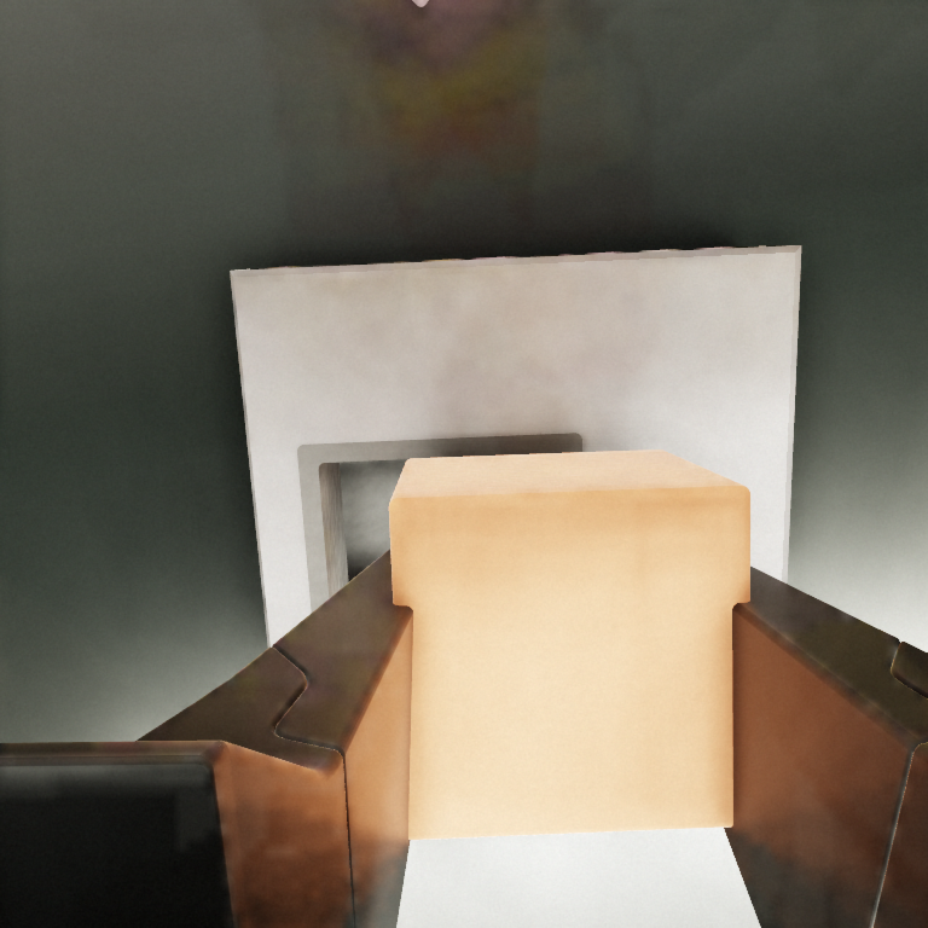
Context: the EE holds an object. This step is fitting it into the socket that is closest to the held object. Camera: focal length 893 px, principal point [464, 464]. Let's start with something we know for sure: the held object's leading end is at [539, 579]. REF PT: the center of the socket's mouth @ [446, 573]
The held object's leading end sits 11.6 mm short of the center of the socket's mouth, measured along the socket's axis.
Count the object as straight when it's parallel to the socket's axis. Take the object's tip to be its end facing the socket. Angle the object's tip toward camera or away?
toward

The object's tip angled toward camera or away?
away

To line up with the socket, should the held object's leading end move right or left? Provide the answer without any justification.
Left

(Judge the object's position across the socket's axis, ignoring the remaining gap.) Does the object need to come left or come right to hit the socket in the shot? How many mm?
Left, 13 mm

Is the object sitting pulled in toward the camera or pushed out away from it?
Pulled in toward the camera, 2 mm.

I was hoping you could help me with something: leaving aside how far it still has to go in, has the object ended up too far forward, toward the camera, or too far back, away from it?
forward

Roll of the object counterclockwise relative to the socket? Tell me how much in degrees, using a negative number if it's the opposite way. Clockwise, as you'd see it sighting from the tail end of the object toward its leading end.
-1

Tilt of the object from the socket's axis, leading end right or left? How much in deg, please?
1 degree left

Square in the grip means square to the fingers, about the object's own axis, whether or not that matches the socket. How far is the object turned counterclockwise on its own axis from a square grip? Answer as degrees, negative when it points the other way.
2
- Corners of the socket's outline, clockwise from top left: [317, 463], [563, 452], [567, 676], [336, 686]
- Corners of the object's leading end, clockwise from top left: [405, 457], [666, 448], [668, 697], [415, 707]
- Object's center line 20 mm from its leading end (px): [556, 623]
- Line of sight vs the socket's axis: 20 degrees
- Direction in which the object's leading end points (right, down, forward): [-0.02, -0.12, 0.99]
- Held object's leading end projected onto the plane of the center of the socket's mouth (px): [532, 552]
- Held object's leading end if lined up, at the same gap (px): [445, 602]
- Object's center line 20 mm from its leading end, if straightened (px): [553, 641]
